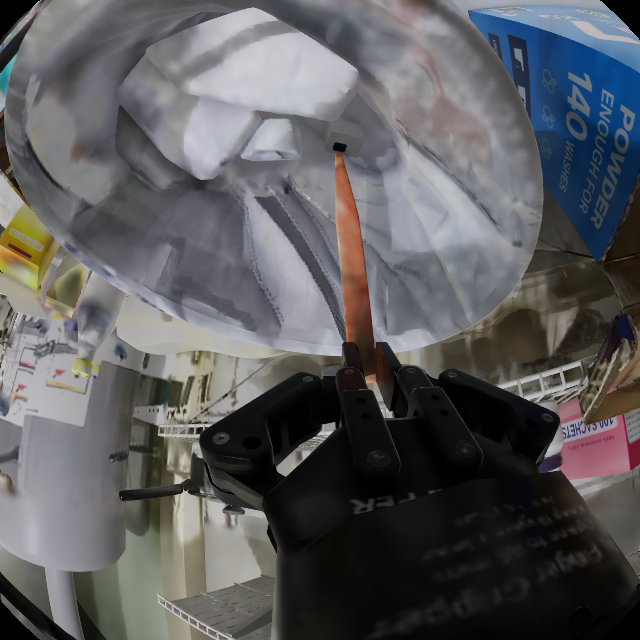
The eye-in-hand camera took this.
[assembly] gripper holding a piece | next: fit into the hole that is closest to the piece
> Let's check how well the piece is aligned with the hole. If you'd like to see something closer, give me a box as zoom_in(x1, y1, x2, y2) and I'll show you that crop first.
zoom_in(300, 100, 400, 200)
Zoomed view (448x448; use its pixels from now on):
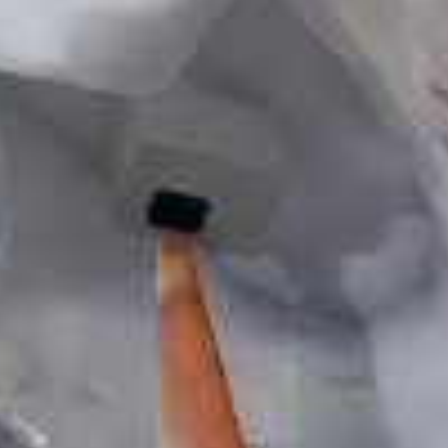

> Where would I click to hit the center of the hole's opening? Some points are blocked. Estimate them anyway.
x=177, y=212

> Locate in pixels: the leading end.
x=171, y=244

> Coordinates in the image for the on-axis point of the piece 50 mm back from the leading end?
x=192, y=397

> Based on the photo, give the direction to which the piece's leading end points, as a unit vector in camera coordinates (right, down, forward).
[-0.04, -0.93, 0.37]

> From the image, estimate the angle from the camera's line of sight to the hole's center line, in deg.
28 deg

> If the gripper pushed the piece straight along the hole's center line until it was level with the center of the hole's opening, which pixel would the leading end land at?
x=166, y=212

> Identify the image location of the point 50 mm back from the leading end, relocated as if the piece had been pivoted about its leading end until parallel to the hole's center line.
x=188, y=372

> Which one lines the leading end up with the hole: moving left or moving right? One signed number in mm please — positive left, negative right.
-2

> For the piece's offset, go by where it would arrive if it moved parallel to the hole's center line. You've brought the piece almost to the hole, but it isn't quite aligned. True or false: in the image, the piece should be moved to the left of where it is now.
False

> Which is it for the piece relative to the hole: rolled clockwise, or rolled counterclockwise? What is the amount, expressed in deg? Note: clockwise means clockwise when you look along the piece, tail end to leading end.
Hard to tell from this view: somewhere between 8 deg counterclockwise and 37 deg counterclockwise. I'd look again from closer, or from another side.

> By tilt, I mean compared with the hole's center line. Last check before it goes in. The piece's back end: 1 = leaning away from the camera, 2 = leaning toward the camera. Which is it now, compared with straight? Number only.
1
